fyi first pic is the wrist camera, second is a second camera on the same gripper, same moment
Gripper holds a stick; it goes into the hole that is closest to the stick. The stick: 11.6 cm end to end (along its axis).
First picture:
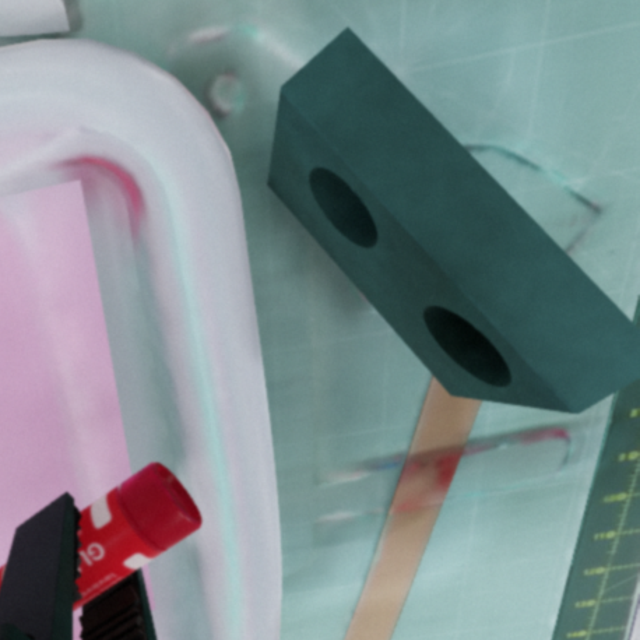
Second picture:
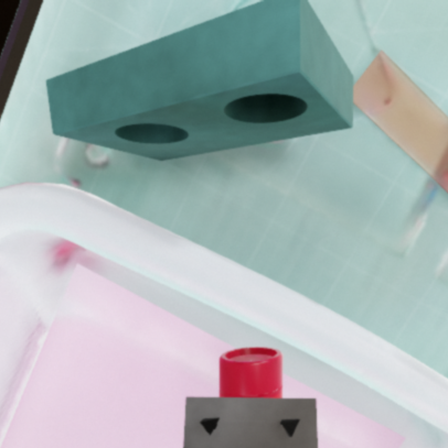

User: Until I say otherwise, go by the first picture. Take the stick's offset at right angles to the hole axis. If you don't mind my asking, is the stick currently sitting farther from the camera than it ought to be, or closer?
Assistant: farther

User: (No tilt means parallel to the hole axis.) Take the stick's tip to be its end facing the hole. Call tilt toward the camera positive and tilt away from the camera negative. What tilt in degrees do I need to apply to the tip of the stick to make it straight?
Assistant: +3°

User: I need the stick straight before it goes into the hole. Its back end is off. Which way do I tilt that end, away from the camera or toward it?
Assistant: Away from the camera.

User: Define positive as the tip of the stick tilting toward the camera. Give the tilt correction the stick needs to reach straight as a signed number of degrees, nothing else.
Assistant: 3

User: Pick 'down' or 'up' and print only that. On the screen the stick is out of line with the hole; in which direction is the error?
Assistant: up

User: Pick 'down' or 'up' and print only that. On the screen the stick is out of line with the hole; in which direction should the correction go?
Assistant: down

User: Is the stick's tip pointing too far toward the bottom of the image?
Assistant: No

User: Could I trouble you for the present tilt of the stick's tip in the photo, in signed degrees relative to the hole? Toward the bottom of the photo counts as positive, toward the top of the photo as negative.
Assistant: -2°
